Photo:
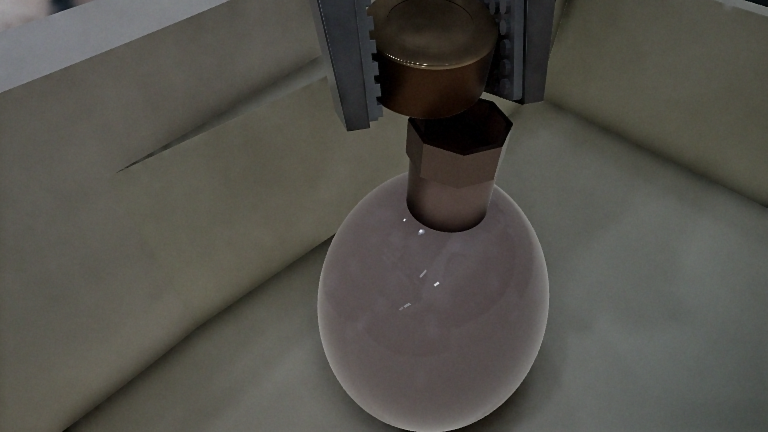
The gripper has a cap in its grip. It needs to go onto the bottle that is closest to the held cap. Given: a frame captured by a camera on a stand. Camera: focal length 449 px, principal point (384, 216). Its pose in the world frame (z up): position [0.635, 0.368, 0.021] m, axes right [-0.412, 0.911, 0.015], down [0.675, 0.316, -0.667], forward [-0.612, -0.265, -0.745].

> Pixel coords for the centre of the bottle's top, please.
(460, 121)

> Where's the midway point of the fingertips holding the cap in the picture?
(431, 93)

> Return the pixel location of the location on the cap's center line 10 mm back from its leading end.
(428, 40)

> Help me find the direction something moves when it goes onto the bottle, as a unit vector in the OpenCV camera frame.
[-0.01, 0.67, 0.75]

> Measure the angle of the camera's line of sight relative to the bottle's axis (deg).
54°

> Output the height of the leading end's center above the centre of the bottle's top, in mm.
4 mm

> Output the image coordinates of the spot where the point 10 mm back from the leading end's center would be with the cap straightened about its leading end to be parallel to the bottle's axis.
(427, 36)

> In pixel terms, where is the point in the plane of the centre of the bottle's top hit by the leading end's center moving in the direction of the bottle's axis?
(422, 92)

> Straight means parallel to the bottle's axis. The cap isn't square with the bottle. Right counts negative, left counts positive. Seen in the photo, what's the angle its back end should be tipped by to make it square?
2°

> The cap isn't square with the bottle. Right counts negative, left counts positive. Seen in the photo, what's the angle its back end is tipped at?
-2°

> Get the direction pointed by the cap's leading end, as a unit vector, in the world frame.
[-0.13, -0.07, -0.99]

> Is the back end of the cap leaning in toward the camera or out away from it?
toward

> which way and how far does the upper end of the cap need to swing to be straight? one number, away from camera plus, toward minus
+8°

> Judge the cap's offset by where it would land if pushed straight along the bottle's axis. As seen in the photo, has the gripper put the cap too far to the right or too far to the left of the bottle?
It has put it too far to the left.

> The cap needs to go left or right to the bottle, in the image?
Right

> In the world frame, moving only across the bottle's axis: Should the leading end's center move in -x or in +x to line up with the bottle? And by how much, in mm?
+x, 7 mm

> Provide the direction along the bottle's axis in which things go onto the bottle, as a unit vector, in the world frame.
[0.00, 0.00, -1.00]

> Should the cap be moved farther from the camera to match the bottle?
No

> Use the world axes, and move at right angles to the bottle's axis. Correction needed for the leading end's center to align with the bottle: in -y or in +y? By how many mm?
+y, 12 mm

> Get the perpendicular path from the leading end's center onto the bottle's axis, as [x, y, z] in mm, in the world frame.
[7.4, 12.2, 0.0]
